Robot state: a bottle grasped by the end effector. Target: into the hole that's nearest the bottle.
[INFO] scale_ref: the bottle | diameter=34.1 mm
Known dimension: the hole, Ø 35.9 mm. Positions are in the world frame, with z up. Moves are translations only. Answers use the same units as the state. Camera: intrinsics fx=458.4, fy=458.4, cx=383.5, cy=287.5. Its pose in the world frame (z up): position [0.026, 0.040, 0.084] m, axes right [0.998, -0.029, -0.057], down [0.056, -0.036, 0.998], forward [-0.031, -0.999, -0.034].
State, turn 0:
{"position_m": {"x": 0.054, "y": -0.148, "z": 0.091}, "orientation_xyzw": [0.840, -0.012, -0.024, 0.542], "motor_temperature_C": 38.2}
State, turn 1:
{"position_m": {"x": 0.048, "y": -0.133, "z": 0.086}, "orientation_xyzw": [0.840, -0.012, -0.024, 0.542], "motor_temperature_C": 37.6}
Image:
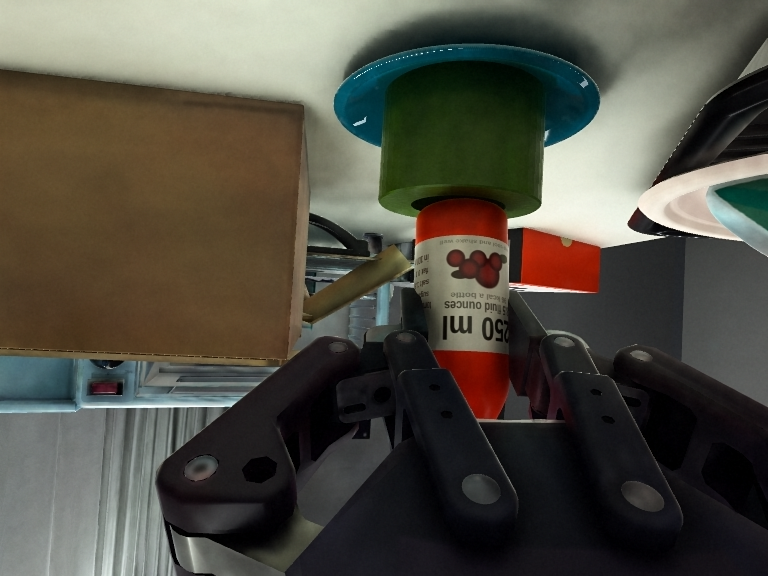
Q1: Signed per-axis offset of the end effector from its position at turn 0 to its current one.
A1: {"x": -0.006, "y": 0.015, "z": -0.005}
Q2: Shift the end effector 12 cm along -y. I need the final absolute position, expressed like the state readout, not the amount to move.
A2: {"x": 0.048, "y": -0.253, "z": 0.086}
